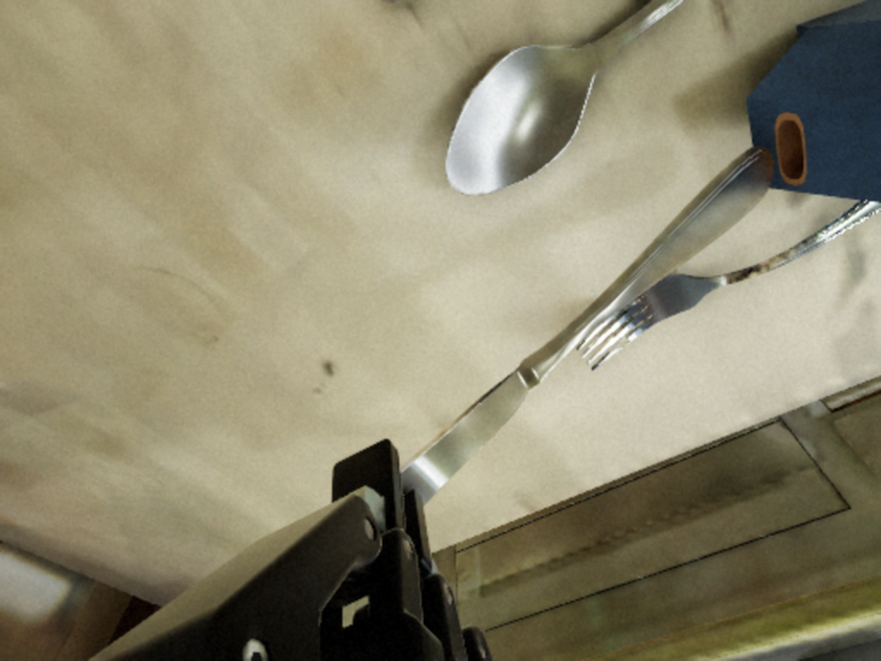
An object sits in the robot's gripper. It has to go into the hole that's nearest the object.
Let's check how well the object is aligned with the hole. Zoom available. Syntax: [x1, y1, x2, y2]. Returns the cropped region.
[560, 80, 830, 350]
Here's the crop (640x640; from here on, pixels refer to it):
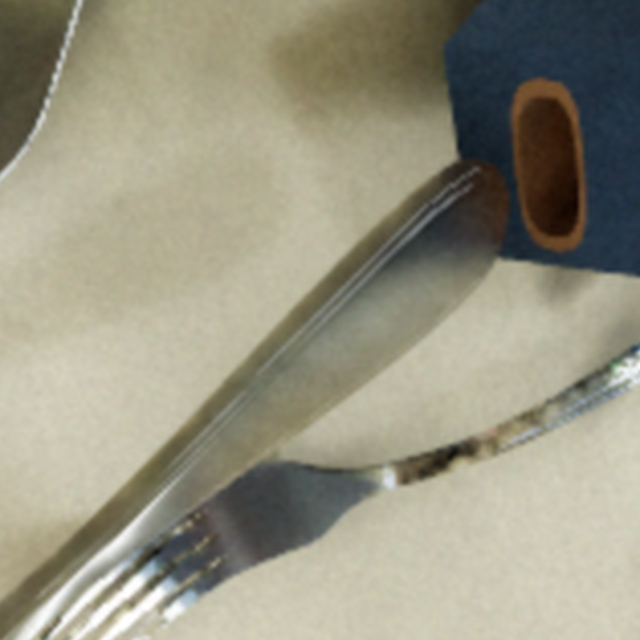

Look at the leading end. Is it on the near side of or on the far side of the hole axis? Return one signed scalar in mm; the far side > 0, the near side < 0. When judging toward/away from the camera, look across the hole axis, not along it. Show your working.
Leading end at [497, 197], hole at [548, 169]
Gap along the axis ≈ 4.0 mm
Pushed straight in, it lands at [512, 179]
Its miss has a component of 26.2 px to the far side
Scale that way ≈ 5.49 px/mm
Offset = 26.2 / 5.49 = 4.8 mm
Answer: 4.8

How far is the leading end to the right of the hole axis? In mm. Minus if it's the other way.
-3.0

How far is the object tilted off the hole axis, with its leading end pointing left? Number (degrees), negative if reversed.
-7

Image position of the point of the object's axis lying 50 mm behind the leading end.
[264, 405]

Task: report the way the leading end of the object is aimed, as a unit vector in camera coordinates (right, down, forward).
[0.75, -0.65, 0.11]

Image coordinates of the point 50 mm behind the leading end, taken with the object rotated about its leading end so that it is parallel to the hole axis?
[294, 433]
